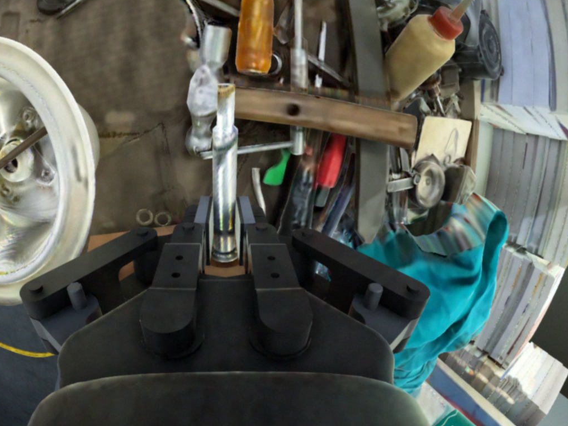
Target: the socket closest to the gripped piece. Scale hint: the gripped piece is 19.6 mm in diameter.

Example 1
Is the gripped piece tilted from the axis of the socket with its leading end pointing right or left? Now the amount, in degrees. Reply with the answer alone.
1° left

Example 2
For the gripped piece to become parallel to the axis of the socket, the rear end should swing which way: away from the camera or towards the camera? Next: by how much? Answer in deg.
13° away

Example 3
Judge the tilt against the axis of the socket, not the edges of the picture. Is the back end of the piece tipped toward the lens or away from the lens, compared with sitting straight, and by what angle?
Toward the lens, 13°
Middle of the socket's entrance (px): (224, 257)
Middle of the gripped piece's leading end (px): (224, 252)
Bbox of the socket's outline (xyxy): [205, 248, 244, 267]
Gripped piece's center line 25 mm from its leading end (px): (224, 217)
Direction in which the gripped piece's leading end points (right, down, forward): [-0.03, 0.89, 0.46]
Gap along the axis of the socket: 3.7 mm
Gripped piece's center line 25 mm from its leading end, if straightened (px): (223, 213)
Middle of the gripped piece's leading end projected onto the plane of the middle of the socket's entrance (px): (224, 257)
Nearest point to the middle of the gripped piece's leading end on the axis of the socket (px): (224, 252)
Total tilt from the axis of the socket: 13°
